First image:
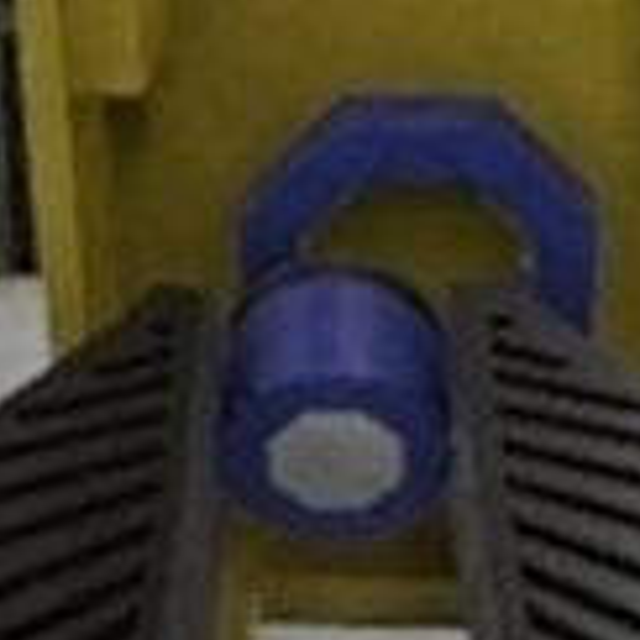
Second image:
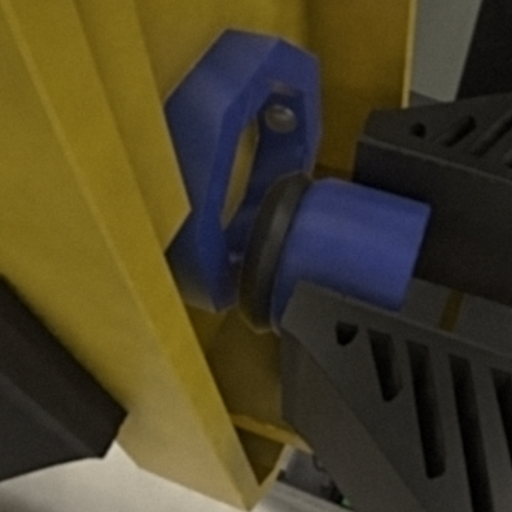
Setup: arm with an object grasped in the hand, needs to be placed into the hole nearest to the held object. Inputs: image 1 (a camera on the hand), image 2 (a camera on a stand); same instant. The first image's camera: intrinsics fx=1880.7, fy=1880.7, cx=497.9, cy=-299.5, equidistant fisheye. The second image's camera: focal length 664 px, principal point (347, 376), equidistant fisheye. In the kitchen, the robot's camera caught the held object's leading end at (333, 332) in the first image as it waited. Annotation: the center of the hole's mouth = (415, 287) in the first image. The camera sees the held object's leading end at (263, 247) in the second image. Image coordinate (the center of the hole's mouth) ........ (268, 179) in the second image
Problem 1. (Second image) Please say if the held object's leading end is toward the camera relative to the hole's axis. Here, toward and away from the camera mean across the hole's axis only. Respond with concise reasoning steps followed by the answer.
The second image: leading end at (263, 247), hole at (268, 179)
The first image: leading end at (333, 332), hole at (415, 287)
Let g be the gap along the axis, d the offset away from the second image's camera, and s the offset downward in the second image
s ≈ 8.9 mm
In the second image it looks 1.6 mm out along the axis: 0.94 g + 0.35 d - 0.02 s = 1.6
In the first image it looks -8.0 mm across the axis (right is positive): 0.63 d - 0.78 s = -8.0
Solving: g = 2.5 mm, d = -1.7 mm
Answer: yes
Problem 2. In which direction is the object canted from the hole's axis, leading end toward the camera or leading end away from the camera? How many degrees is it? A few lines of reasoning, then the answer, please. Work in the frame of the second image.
If it were straight, the object would be seen about 71° from end-on
It's seen about 77° from end-on
Its tail end leans 77 - 71 = 6° away from the camera, so its leading end points toward the camera
Answer: toward, 6°
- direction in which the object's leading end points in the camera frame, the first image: [-0.08, -0.33, 0.94]
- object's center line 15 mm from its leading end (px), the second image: (373, 278)
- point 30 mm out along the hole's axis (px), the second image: (487, 241)
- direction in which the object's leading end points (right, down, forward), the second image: [-0.96, -0.29, 0.04]
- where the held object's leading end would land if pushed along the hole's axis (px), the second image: (246, 242)
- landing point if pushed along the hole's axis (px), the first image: (335, 318)
